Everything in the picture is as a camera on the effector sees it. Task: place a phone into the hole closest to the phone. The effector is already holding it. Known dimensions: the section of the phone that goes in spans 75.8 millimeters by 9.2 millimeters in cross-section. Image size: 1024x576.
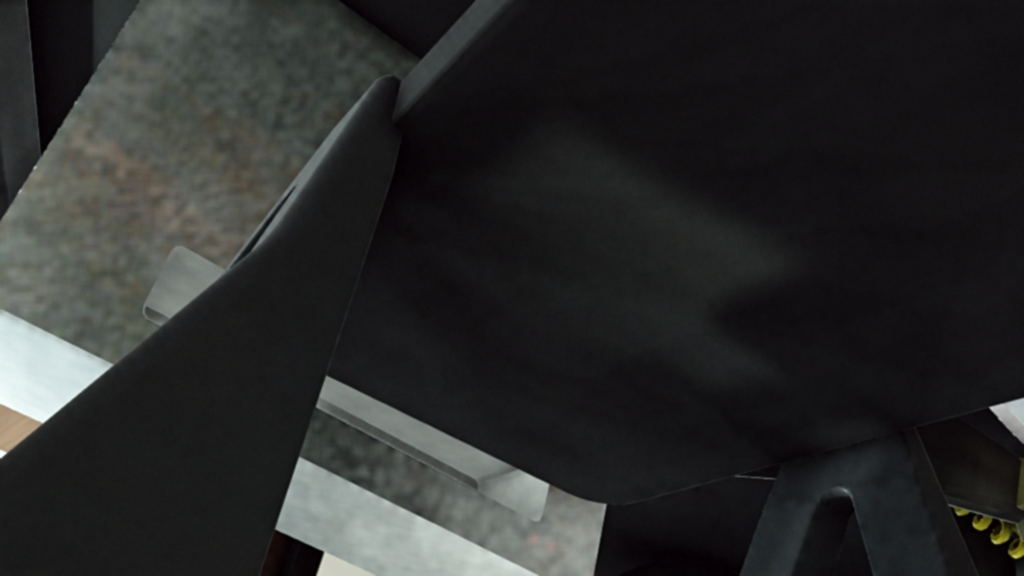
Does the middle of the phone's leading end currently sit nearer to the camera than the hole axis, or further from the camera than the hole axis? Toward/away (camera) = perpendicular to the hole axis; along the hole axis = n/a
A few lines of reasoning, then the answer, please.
Leading end at (427, 399), hole at (370, 393)
Gap along the axis ≈ 12.7 mm
Pushed straight in, it lands at (387, 418)
Its miss has a component of 3.8 px further from the camera
Scale that way ≈ 4.87 px/mm
Offset = 3.8 / 4.87 = 0.8 mm
Answer: further

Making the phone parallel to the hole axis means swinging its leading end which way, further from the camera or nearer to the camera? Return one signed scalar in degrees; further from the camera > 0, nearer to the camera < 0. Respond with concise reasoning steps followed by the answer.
Leading end at (427, 399)
50 mm back along its center line: (609, 303)
If it were straight, that would be at (636, 299)
The difference has a component of 24.7 px nearer to the camera
At about 5.23 px/mm, that's 24.7 / 5.23 = 4.7 mm
Its tail end leans asin(4.7 / 50) = 5° that way, so its leading end points further from the camera
Answer: -5

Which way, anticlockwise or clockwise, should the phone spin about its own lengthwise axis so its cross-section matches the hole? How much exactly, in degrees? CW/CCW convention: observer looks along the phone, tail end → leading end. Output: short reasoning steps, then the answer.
Across its leading end, its midline runs from (238, 305) to (590, 480)
Matched to the hole, that would run from (239, 304) to (590, 481)
So it's rolled about 0°
Answer: 0°

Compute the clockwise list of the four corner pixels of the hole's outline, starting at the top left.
(175, 241), (555, 455), (540, 524), (138, 314)

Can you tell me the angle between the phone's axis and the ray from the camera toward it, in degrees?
31°

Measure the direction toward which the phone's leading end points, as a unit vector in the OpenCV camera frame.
[-0.52, 0.33, 0.79]

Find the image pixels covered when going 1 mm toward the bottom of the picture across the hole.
5.8

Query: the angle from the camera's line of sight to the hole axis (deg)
34°
